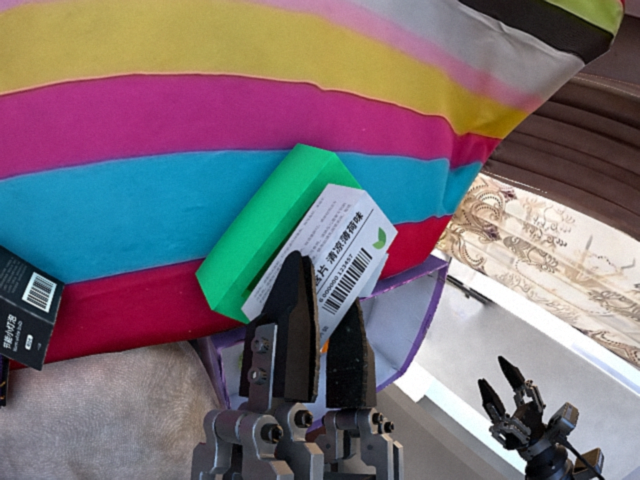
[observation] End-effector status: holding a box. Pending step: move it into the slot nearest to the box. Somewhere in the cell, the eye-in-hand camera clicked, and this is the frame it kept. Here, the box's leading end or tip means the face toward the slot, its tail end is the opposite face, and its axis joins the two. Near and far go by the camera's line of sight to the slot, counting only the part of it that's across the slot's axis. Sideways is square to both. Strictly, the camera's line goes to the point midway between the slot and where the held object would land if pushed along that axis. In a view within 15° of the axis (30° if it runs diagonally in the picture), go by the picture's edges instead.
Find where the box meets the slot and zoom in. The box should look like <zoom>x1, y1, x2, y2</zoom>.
<zoom>140, 70, 440, 370</zoom>
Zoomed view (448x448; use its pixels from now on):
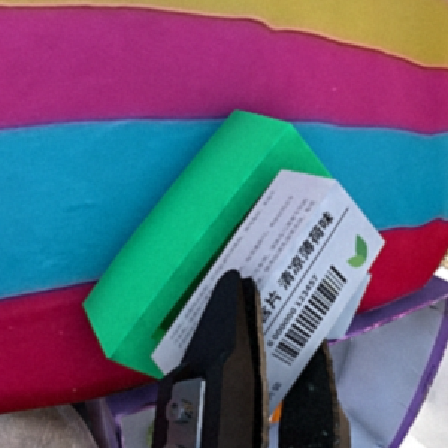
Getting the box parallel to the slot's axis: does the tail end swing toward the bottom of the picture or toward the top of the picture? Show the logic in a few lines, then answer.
Leading end at (248, 285)
20 mm back along its center line: (284, 307)
If it were straight, that would be at (283, 315)
The difference has a component of 7.1 px toward the top of the picture
At about 3.33 px/mm, that's 7.1 / 3.33 = 2.1 mm
Its tail end leans asin(2.1 / 20) = 6° that way, so its leading end points toward the bottom of the picture
Answer: down
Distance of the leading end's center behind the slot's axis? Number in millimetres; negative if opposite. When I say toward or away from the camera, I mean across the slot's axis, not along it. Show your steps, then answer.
Leading end at (248, 285), slot at (242, 276)
Gap along the axis ≈ 14.6 mm
Pushed straight in, it lands at (227, 267)
Its miss has a component of 17.8 px toward the viewer
Scale that way ≈ 2.04 px/mm
Offset = 17.8 / 2.04 = 8.7 mm
Answer: -8.7
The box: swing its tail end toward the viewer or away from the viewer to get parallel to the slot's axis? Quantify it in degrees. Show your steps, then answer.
Leading end at (248, 285)
20 mm back along its center line: (284, 307)
If it were straight, that would be at (283, 315)
The difference has a component of 4.1 px toward the viewer
At about 2.13 px/mm, that's 4.1 / 2.13 = 1.9 mm
Its tail end leans asin(1.9 / 20) = 5° that way, so its leading end points away from the viewer
Answer: away, 5°
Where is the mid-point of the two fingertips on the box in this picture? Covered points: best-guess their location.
(270, 300)
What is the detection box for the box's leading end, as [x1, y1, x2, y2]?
[149, 167, 331, 389]
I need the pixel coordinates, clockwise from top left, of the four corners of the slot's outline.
(278, 172), (323, 222), (211, 366), (149, 337)
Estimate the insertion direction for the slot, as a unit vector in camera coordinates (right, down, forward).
[-0.56, -0.40, 0.72]
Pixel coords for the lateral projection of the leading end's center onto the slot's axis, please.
(263, 295)
